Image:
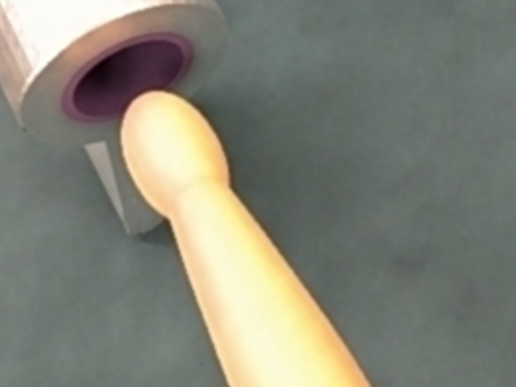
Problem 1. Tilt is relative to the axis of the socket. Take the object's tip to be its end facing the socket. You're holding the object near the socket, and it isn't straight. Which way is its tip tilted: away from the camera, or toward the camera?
away
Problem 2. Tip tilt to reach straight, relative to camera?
9.4° toward the camera.
